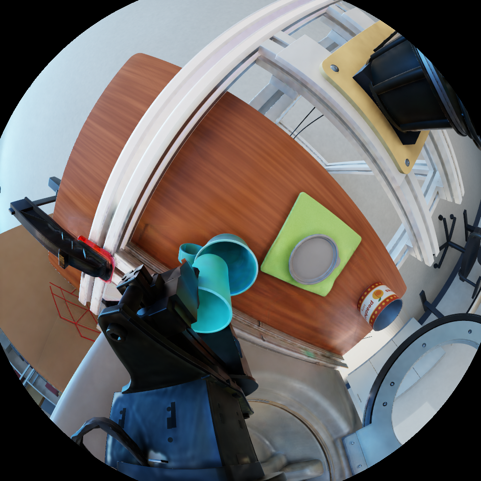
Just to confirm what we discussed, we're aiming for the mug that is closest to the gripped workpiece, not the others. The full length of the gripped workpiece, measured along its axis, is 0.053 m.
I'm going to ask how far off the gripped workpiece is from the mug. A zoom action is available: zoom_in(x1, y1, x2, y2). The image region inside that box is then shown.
zoom_in(160, 190, 310, 340)
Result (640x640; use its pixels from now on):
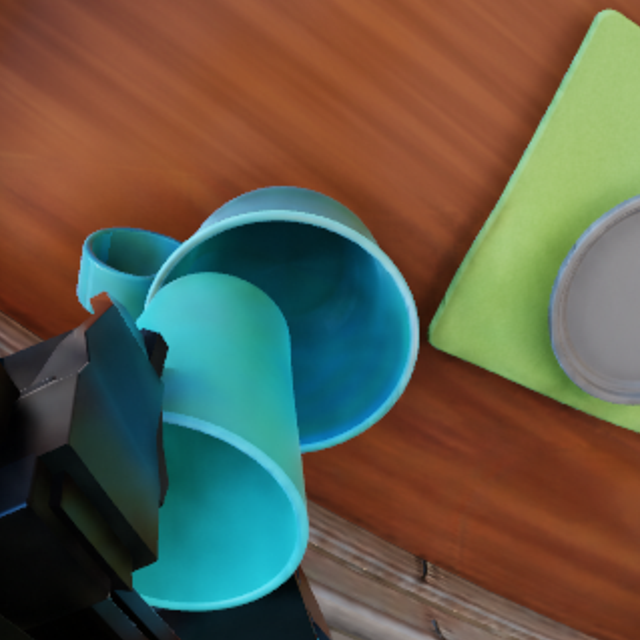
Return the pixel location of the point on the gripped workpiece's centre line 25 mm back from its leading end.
[195, 410]
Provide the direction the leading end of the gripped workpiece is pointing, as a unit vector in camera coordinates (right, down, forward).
[0.01, -0.38, 0.92]
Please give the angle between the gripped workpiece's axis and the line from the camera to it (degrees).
33
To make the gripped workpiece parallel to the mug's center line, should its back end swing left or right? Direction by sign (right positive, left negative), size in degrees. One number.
+2
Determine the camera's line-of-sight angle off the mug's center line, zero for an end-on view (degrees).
29
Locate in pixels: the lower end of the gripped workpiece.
[216, 336]
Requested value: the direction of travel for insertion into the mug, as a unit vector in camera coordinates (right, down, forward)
[-0.04, -0.33, 0.94]
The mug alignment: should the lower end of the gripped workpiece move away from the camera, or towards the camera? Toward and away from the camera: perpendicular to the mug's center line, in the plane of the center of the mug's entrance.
Away
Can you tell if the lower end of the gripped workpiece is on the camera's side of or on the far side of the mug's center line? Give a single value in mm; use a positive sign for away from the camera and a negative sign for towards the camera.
-1.9
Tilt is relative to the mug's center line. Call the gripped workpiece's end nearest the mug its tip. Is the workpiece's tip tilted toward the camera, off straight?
Yes.
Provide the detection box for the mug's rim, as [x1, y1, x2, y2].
[150, 221, 409, 448]
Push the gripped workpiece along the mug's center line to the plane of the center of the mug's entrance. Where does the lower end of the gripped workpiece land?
[218, 327]
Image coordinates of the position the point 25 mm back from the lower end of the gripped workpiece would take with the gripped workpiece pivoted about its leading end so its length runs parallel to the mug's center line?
[200, 404]
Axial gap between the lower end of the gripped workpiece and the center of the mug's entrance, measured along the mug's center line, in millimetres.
4.1 mm
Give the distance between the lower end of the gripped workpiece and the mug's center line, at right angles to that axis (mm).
13.3
